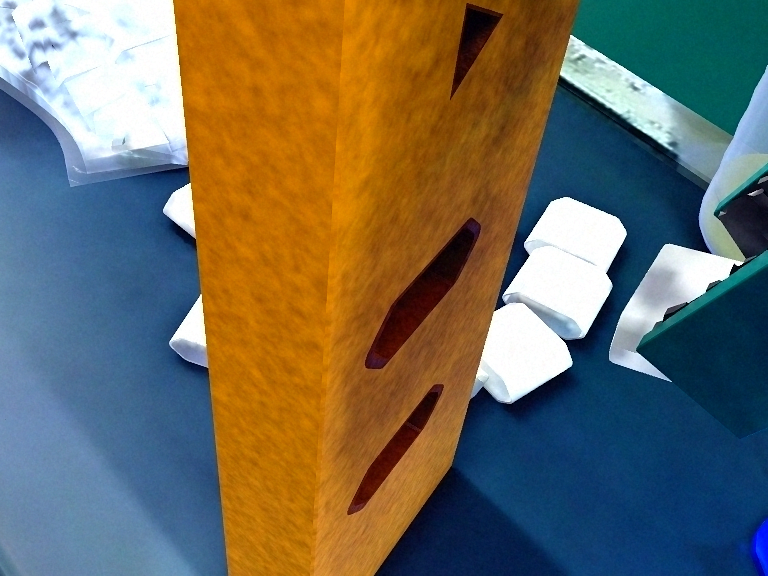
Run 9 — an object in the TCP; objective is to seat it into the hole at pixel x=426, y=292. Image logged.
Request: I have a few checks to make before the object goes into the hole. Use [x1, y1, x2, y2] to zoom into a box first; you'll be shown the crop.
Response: [230, 0, 690, 460]
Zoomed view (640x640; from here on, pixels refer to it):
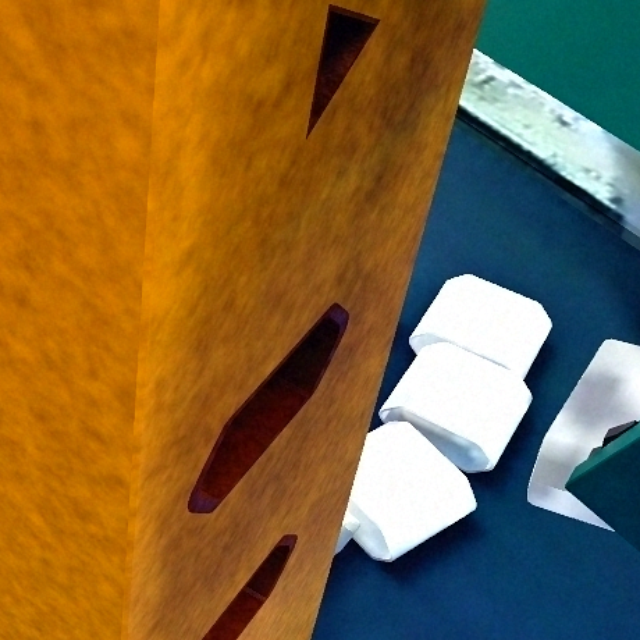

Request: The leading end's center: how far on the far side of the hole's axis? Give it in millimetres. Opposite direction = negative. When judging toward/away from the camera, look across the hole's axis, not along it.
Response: +14.8
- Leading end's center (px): (572, 419)
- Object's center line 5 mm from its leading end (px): (605, 428)
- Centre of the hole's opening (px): (274, 406)
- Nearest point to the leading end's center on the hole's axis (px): (504, 530)
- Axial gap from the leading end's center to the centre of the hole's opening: 37.0 mm

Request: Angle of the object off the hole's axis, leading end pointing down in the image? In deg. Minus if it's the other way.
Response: +10.0

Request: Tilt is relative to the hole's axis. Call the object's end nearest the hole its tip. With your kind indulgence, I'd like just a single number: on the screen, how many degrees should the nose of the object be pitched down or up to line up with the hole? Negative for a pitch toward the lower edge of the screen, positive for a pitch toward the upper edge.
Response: +10.0°

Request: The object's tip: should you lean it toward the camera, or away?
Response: toward

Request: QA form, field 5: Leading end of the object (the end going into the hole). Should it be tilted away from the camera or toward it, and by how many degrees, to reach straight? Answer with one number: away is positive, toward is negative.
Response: -10.3°

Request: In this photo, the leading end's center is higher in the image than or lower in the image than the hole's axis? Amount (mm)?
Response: 18.3 mm higher

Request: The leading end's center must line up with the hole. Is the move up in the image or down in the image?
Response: Down
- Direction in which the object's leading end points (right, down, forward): [-0.83, -0.27, 0.48]
